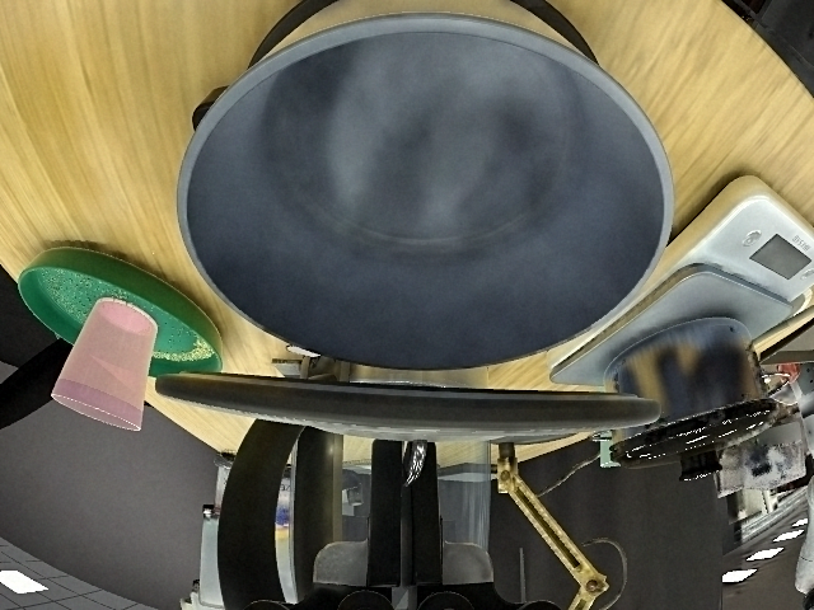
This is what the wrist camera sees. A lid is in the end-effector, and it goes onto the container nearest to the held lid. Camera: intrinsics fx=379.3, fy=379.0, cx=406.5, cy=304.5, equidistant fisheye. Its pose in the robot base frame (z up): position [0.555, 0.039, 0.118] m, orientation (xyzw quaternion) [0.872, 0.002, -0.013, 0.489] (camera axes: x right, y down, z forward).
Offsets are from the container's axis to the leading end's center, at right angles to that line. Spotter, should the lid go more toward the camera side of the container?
Yes

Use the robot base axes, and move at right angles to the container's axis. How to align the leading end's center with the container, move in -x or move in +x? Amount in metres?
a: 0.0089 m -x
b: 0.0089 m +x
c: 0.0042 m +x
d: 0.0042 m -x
c

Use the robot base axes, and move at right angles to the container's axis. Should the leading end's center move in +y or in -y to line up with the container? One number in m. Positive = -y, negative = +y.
-0.0195

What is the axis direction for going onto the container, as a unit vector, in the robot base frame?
[0.00, 0.00, -1.00]

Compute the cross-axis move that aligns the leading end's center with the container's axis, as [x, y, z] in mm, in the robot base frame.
[4.2, 19.5, 0.0]

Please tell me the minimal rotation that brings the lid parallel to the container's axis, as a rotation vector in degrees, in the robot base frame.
[-15, 2, 0]

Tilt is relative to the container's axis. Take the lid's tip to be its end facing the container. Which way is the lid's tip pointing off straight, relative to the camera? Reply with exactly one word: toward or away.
toward

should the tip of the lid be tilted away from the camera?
yes

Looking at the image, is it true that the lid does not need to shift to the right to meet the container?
No

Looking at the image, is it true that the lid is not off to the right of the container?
Yes

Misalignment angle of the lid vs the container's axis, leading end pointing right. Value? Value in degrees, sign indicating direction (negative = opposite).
+2

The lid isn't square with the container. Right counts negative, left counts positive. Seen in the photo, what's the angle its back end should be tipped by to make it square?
-2°
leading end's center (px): (407, 399)
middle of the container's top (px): (426, 278)
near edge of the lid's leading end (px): (389, 381)
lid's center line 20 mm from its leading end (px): (403, 474)
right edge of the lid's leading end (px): (619, 400)
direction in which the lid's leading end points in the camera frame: [0.05, -0.96, 0.27]
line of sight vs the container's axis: 55°
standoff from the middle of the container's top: 0.0245 m
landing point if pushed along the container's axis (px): (409, 317)
